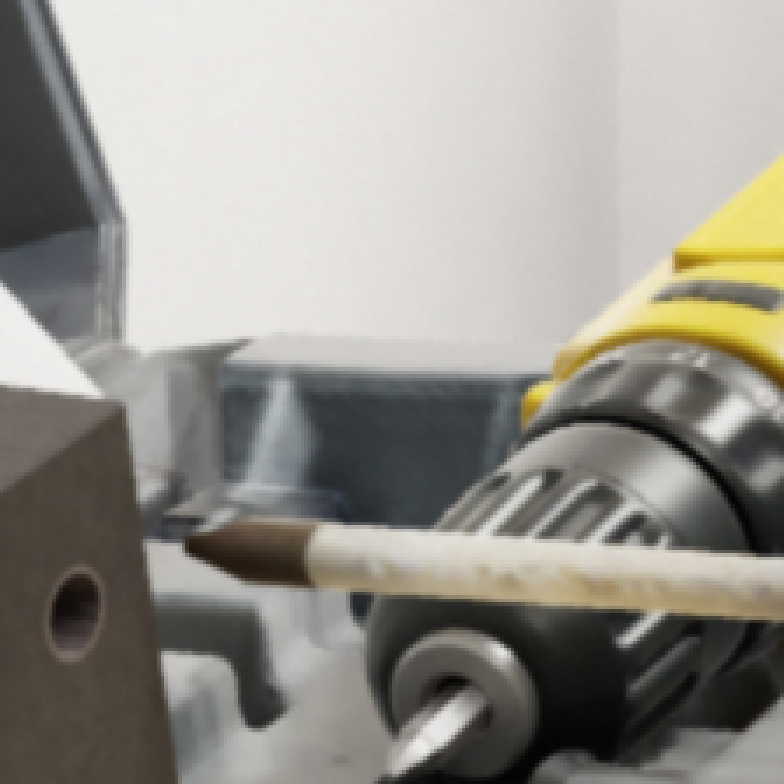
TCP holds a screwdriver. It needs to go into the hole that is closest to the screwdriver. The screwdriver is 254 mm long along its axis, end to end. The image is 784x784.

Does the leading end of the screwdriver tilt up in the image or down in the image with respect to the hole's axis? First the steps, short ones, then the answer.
Leading end at (187, 545)
50 mm back along its center line: (746, 577)
If it were straight, that would be at (736, 627)
The difference has a component of 51.2 px up in the image
At about 13.26 px/mm, that's 51.2 / 13.26 = 3.9 mm
Its tail end leans asin(3.9 / 50) = 4° that way, so its leading end points down in the image
Answer: down

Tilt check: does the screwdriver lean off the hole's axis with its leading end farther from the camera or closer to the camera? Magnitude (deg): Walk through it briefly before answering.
Leading end at (187, 545)
50 mm back along its center line: (746, 577)
If it were straight, that would be at (736, 627)
The difference has a component of 4.1 px farther from the camera
At about 6.51 px/mm, that's 4.1 / 6.51 = 0.6 mm
Its tail end leans asin(0.6 / 50) = 1° that way, so its leading end points closer to the camera
Answer: closer, 1°

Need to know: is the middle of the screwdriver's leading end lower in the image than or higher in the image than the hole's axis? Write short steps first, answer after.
Leading end at (187, 545), hole at (75, 612)
Gap along the axis ≈ 4.7 mm
Pushed straight in, it lands at (138, 538)
Its miss has a component of 83.4 px up in the image
Scale that way ≈ 12.72 px/mm
Offset = 83.4 / 12.72 = 6.6 mm
Answer: higher

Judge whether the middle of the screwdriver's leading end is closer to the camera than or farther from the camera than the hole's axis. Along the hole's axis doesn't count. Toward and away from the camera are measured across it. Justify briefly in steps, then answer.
Leading end at (187, 545), hole at (75, 612)
Gap along the axis ≈ 4.7 mm
Pushed straight in, it lands at (138, 538)
Its miss has a component of 51.6 px farther from the camera
Scale that way ≈ 7.08 px/mm
Offset = 51.6 / 7.08 = 7.3 mm
Answer: farther
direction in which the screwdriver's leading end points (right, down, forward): [-0.85, -0.06, 0.53]
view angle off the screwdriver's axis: 58°
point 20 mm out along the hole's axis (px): (288, 646)
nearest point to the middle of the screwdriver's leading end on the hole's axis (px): (124, 620)
